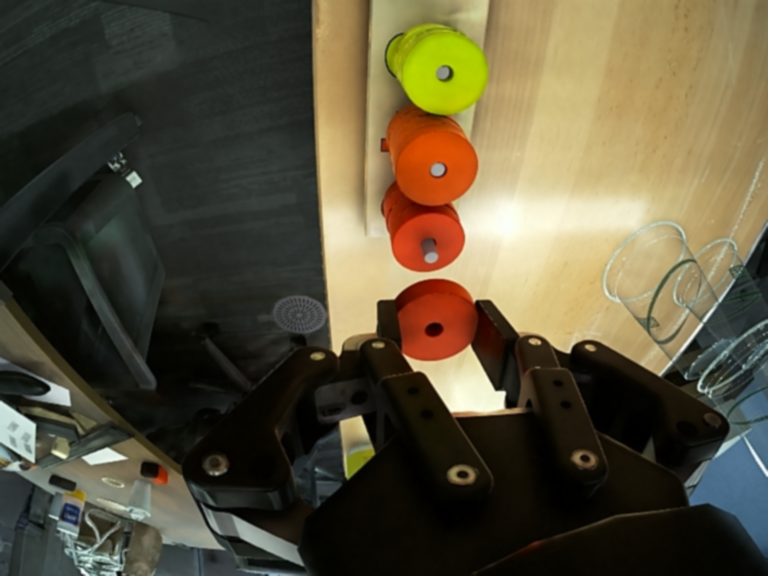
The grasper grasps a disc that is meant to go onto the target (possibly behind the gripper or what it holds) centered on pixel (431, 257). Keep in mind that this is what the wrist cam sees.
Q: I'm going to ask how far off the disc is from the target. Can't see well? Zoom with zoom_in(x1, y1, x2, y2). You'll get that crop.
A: zoom_in(410, 240, 550, 380)
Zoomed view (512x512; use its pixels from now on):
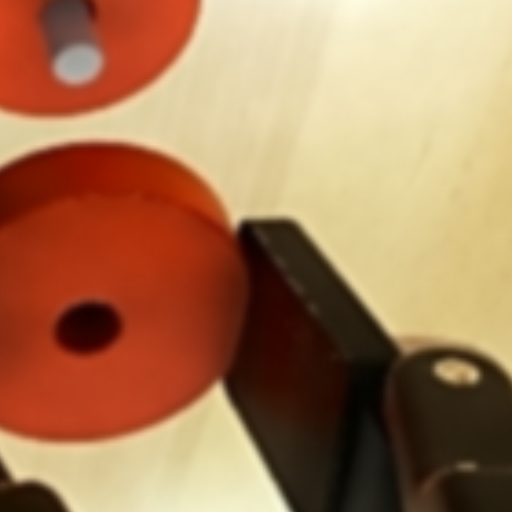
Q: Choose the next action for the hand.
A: Swing the disc's rear end 9.7° away from the camera, pivoting on its leading end. Move the disc 6.4 mm right and 4.8 mm towards the camera. Then push it straight on.
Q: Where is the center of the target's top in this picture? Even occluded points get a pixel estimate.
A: x=78, y=65
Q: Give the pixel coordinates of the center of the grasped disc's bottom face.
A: x=80, y=271
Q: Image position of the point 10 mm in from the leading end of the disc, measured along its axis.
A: x=94, y=326
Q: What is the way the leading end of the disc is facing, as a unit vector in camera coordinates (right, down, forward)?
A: [-0.05, -0.56, 0.83]
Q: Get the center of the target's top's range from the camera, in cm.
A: 18.5 cm
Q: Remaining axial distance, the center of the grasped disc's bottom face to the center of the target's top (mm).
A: 29.8 mm
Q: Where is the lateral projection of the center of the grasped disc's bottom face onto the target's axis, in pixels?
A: x=127, y=230
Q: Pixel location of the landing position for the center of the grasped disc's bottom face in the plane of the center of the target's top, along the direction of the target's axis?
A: x=38, y=105
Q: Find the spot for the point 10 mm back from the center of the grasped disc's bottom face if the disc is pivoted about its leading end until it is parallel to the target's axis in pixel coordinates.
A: x=96, y=336
